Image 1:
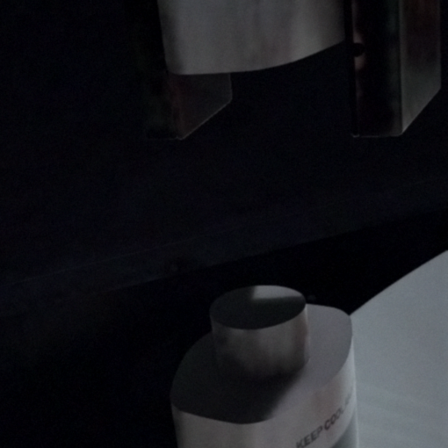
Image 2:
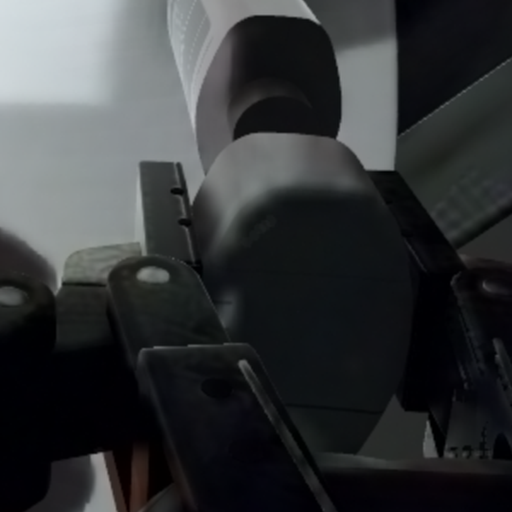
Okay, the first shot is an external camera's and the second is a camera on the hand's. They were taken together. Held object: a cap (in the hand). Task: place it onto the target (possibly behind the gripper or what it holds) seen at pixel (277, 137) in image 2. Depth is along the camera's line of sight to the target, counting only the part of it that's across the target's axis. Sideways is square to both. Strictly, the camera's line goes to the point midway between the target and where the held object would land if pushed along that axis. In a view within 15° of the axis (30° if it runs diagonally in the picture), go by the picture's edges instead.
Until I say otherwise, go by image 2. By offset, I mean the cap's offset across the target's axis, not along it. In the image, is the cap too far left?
Yes
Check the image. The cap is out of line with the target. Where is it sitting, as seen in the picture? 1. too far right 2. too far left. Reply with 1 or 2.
2
